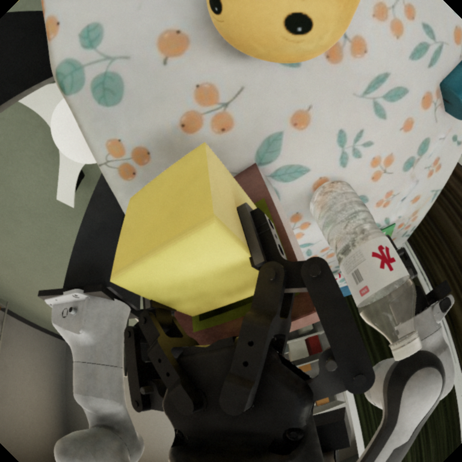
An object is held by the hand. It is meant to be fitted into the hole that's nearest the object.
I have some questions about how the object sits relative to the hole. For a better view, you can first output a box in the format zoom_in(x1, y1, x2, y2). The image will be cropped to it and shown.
zoom_in(100, 110, 360, 370)
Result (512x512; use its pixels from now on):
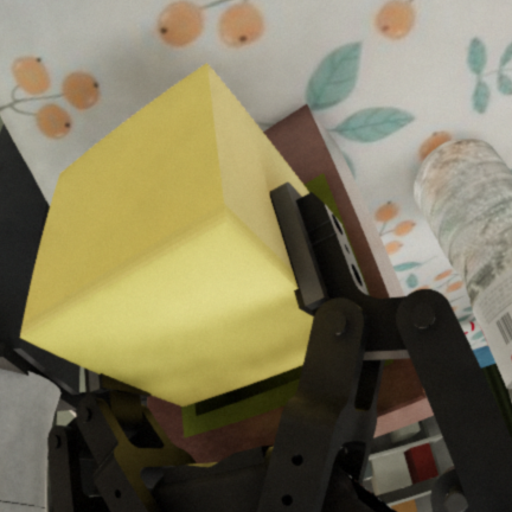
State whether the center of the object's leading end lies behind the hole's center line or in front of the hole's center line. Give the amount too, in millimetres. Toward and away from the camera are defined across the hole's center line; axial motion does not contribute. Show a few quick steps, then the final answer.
Leading end at [249, 297], hole at [256, 304]
Gap along the axis ≈ 10.7 mm
Pushed straight in, it lands at [264, 306]
Its miss has a component of 8.9 px toward the viewer
Scale that way ≈ 1.88 px/mm
Offset = 8.9 / 1.88 = 4.7 mm
Answer: in front, 4.7 mm
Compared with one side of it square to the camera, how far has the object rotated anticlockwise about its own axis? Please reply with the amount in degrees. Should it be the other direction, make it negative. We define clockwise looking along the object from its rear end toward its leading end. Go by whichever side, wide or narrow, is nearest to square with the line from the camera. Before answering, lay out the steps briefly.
Across its leading end, its midline runs from [179, 329] to [331, 258]
Square to the camera, that would run from [194, 369] to [303, 225]
So it's rolled about 36° clockwise
Answer: -36
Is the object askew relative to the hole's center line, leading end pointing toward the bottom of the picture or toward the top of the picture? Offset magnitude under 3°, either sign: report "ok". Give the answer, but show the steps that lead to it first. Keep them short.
Leading end at [249, 297]
50 mm back along its center line: [160, 229]
If it were straight, that would be at [154, 239]
The difference has a component of 12.0 px toward the top of the picture
At about 3.28 px/mm, that's 12.0 / 3.28 = 3.7 mm
Its rear end leans asin(3.7 / 50) = 4° that way, so its leading end points toward the bottom of the picture
Answer: down
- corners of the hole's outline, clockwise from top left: [182, 270], [313, 193], [365, 351], [196, 416]
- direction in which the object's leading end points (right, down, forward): [0.53, 0.51, 0.68]
